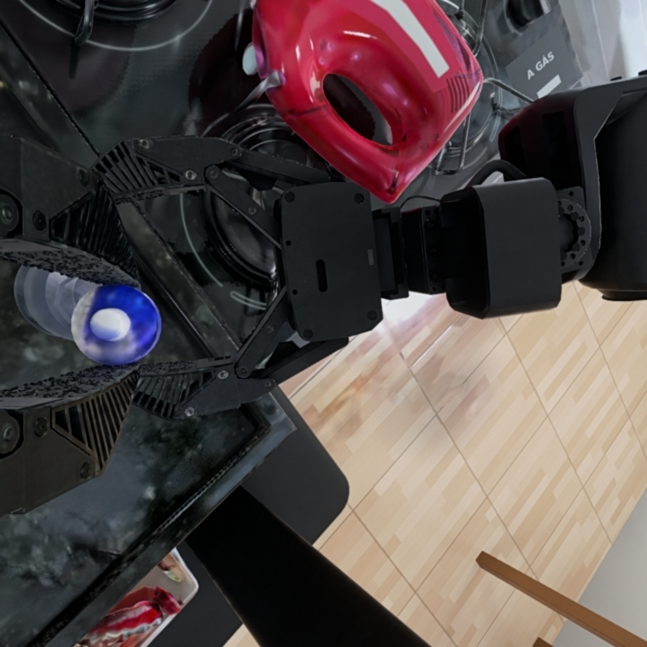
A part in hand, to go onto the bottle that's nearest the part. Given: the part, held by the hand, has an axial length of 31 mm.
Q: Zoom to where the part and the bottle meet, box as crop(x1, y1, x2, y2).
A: crop(10, 200, 200, 390)
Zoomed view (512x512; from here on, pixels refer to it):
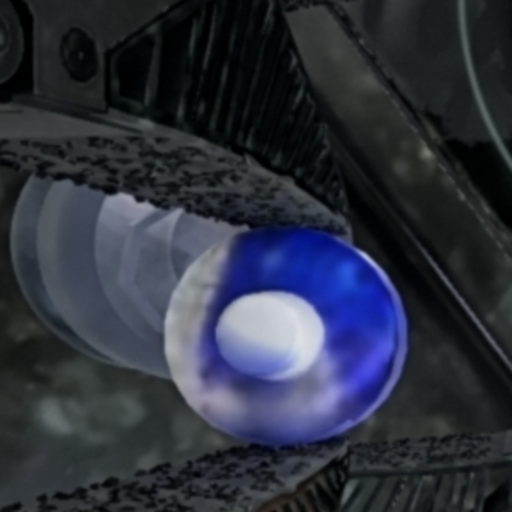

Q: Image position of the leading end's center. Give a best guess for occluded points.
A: (300,336)

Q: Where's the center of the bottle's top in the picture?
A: (207,268)

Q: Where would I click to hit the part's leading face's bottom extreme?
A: (301,440)

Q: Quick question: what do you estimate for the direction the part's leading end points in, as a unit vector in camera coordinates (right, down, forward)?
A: [-0.21, 0.01, 0.98]

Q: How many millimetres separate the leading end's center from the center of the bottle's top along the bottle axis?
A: Hard to tell from nearly end-on: roughly 12 to 38 mm. A side view would help.

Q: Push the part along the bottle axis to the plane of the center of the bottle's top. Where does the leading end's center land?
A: (261,324)

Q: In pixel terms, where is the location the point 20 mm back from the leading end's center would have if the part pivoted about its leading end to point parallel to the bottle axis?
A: (329,345)

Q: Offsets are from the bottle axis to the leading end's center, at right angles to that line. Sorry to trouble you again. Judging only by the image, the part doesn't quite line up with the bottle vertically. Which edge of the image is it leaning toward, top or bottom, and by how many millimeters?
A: Bottom, 9.3 mm

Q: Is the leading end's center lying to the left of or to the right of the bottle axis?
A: right

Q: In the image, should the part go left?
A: Yes

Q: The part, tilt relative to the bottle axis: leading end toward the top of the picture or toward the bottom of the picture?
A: down

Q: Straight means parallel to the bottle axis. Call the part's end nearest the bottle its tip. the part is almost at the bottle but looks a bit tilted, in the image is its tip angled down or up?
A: its tip is angled down.
